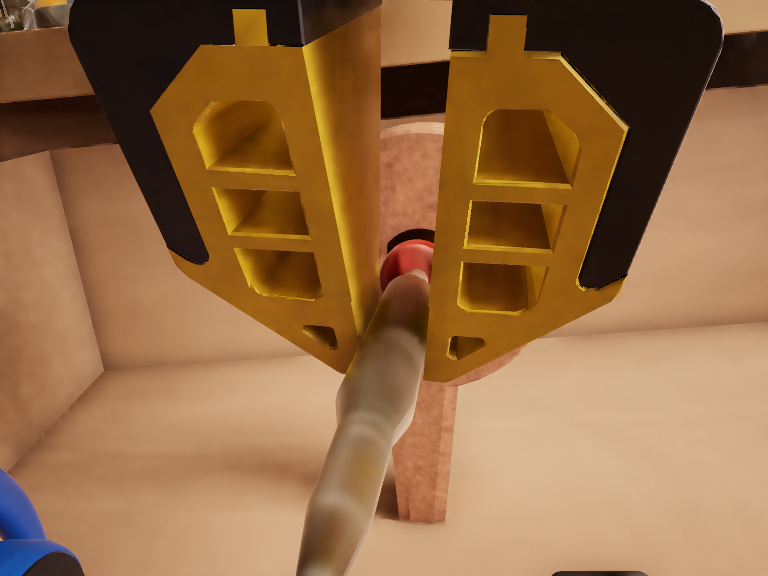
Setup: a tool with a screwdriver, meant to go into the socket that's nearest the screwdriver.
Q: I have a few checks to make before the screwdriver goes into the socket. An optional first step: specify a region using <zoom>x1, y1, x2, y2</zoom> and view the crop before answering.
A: <zoom>280, 170, 500, 390</zoom>
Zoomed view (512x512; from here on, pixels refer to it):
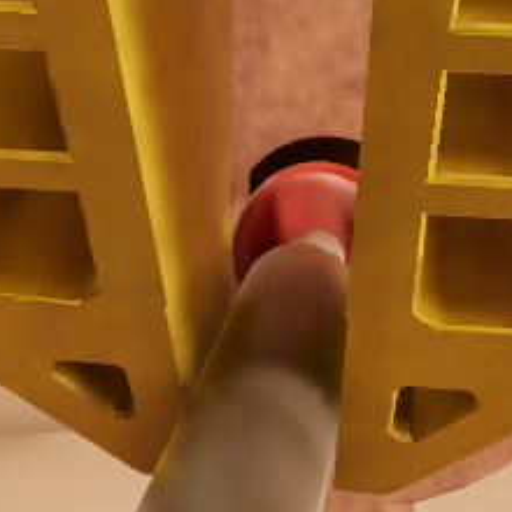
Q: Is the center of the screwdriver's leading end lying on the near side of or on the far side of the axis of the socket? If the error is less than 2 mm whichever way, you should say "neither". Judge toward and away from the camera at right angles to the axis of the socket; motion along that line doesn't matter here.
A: neither
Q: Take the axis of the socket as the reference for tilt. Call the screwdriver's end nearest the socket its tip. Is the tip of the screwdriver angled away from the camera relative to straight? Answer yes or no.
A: yes
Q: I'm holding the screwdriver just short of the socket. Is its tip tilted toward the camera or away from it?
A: Away from the camera.
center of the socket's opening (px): (326, 230)
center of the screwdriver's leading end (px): (320, 240)
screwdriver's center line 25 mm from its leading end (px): (296, 314)
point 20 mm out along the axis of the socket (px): (308, 298)
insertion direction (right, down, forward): [0.13, -0.33, 0.93]
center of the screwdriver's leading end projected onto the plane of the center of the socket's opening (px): (323, 226)
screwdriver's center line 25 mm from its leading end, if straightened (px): (294, 333)
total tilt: 4°
